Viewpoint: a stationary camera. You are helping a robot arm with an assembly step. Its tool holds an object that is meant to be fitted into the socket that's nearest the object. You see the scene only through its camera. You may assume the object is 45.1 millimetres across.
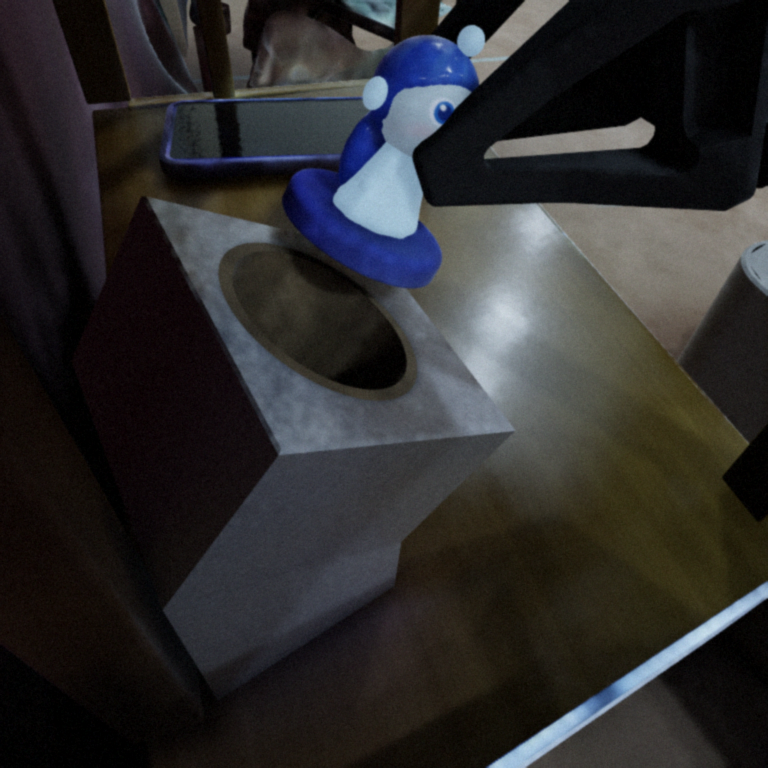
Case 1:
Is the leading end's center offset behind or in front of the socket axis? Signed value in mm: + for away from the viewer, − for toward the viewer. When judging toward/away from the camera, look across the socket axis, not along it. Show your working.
Leading end at [359, 237], socket at [325, 316]
Gap along the axis ≈ 9.1 mm
Pushed straight in, it lands at [342, 263]
Its miss has a component of 53.2 px away from the viewer
Scale that way ≈ 1.68 px/mm
Offset = 53.2 / 1.68 = 31.7 mm
Final answer: 31.7
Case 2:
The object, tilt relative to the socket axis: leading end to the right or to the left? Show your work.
Leading end at [359, 237]
50 mm back along its center line: [460, 52]
If it were straight, that would be at [475, 62]
The difference has a component of 18.1 px to the left
At about 4.49 px/mm, that's 18.1 / 4.49 = 4.0 mm
Its tail end leans asin(4.0 / 50) = 5° that way, so its leading end points to the right
Final answer: right
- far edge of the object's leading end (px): [375, 215]
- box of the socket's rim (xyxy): [232, 251, 406, 389]
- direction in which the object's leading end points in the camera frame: [-0.48, 0.72, 0.51]
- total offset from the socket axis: 31.8 mm
